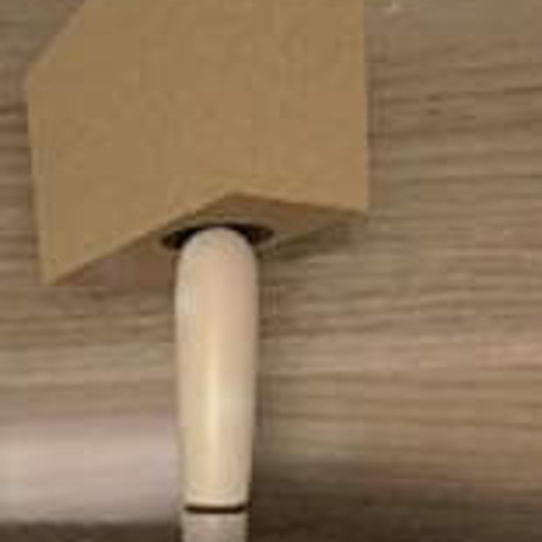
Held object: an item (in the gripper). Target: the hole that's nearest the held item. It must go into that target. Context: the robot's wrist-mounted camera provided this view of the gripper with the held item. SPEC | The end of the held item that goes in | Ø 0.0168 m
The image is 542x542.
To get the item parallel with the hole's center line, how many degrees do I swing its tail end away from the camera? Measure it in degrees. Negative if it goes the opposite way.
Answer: -1
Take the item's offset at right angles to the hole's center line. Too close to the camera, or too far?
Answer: Too close.
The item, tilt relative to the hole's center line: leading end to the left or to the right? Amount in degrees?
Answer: 4° right
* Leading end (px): (218, 229)
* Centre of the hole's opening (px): (216, 238)
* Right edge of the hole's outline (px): (264, 235)
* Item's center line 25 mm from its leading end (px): (216, 358)
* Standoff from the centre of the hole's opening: 1.6 mm
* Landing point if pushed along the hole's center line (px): (217, 221)
